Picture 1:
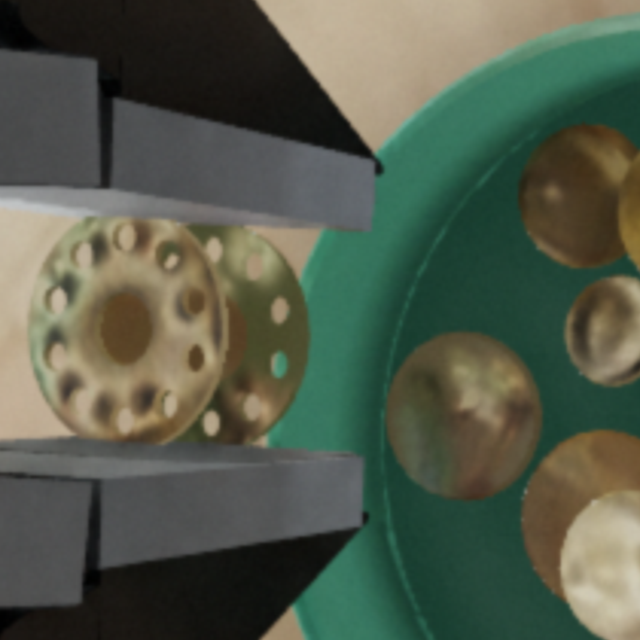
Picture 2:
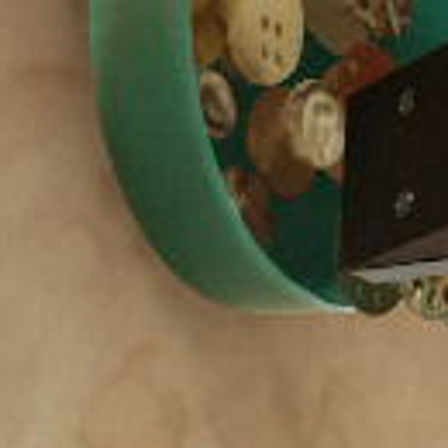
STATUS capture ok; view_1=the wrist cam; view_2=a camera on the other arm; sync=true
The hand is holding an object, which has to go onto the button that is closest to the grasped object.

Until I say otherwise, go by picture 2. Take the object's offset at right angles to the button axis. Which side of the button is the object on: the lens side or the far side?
the lens side
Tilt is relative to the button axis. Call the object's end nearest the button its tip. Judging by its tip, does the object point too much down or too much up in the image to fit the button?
up
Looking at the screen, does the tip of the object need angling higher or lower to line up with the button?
Lower
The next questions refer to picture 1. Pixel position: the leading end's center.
(215, 337)
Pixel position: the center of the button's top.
(457, 416)
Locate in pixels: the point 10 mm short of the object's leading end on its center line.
(134, 333)
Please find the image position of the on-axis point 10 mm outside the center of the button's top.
(408, 418)
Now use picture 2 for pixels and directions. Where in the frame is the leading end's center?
(372, 247)
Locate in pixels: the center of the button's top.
(242, 222)
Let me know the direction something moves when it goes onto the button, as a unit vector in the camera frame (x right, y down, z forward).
[-0.81, 0.01, 0.58]
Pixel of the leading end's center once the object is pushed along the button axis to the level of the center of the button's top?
(210, 258)
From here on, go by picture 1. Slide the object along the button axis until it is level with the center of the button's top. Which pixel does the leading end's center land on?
(392, 344)
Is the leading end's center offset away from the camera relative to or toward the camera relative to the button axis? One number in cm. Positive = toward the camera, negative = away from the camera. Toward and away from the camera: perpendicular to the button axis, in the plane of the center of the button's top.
-0.75
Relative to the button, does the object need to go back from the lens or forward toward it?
Forward toward the lens, 7.5 mm.
